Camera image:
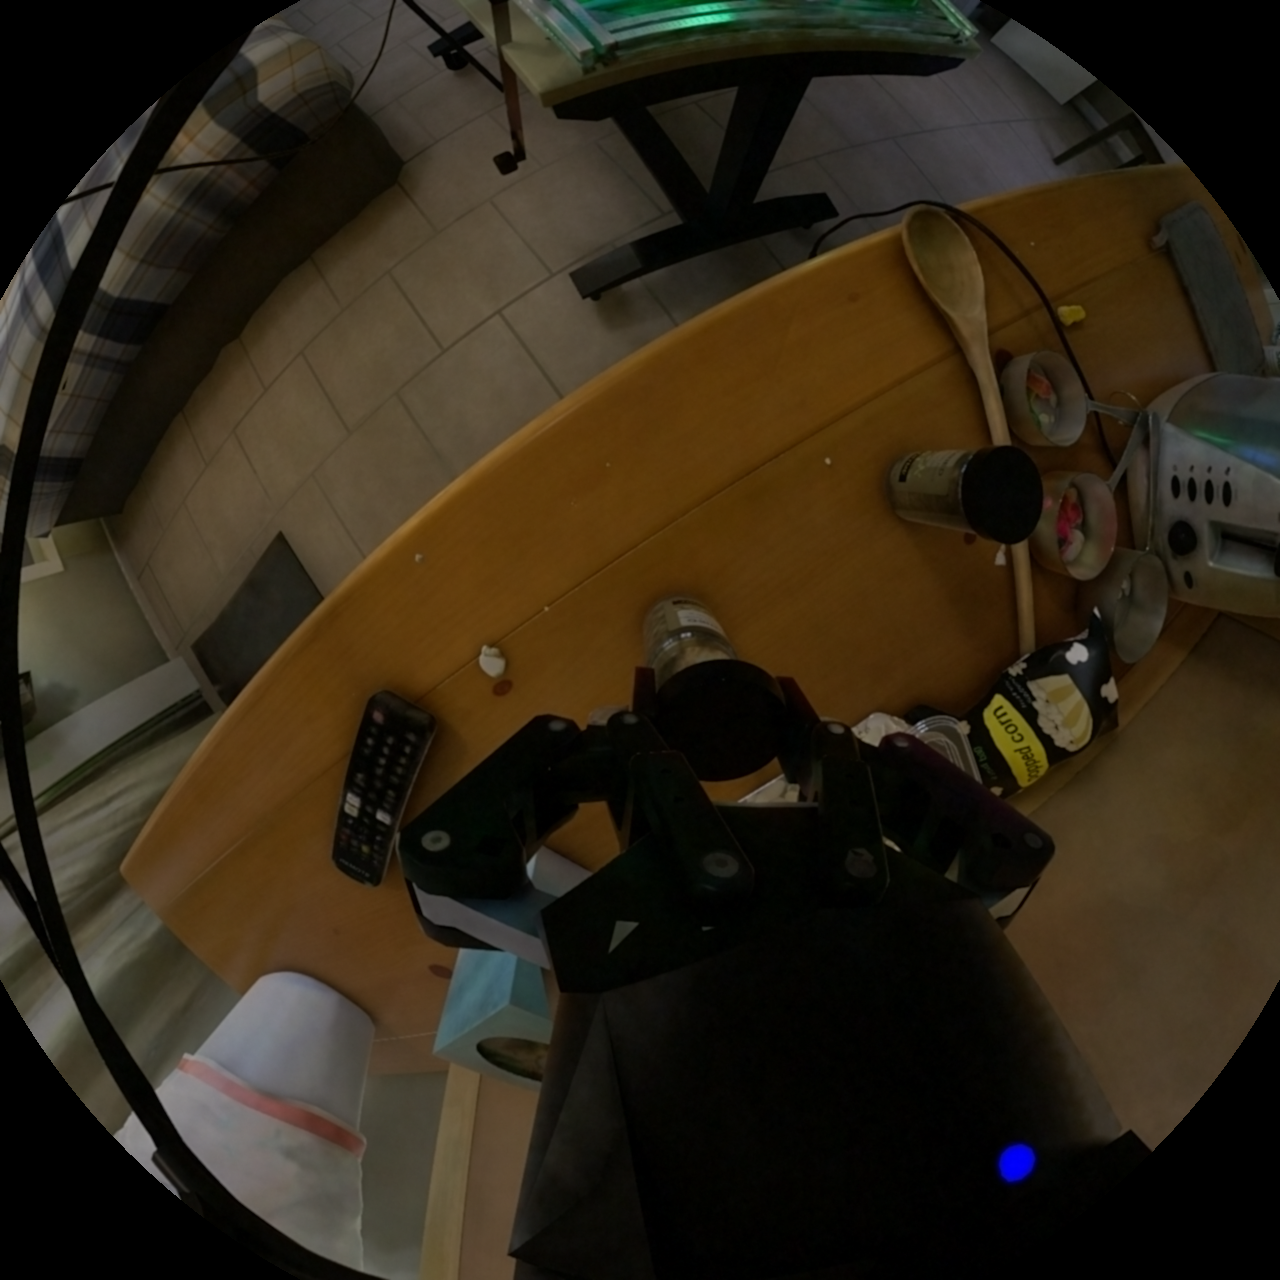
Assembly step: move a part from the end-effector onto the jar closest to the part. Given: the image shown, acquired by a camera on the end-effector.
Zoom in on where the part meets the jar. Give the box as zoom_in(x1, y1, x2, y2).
zoom_in(560, 590, 840, 870)
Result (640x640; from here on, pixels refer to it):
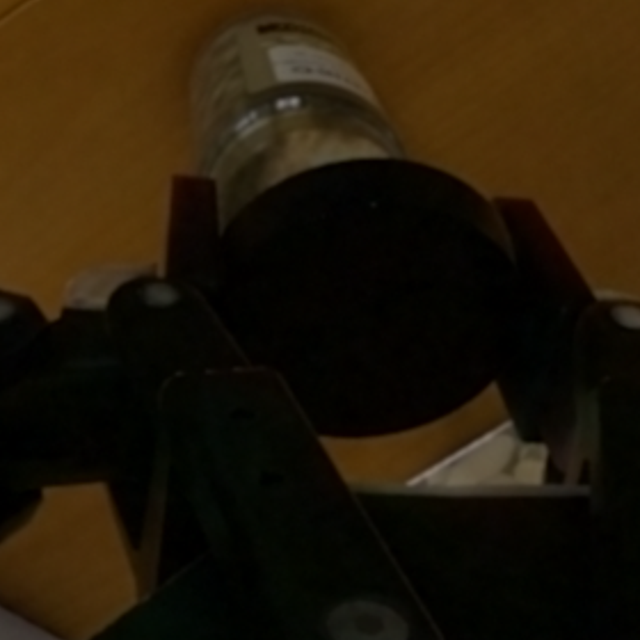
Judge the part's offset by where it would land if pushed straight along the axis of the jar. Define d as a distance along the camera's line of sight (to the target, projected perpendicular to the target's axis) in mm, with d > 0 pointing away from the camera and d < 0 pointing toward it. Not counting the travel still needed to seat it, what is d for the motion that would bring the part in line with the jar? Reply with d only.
4.2
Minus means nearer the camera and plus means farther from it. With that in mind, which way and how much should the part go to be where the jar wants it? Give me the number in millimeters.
+4.2 mm
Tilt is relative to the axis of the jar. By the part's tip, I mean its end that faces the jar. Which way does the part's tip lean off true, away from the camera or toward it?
Toward
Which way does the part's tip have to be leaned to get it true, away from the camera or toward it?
Away
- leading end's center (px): (361, 282)
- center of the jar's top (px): (313, 231)
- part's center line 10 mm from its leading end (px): (368, 331)
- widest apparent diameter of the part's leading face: 307 px
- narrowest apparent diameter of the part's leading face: 230 px
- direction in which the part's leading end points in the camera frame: [0.03, -0.54, 0.84]
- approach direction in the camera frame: [-0.01, -0.30, 0.95]
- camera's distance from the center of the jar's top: 19.0 cm
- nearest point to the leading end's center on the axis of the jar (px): (339, 317)
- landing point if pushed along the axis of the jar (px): (332, 200)
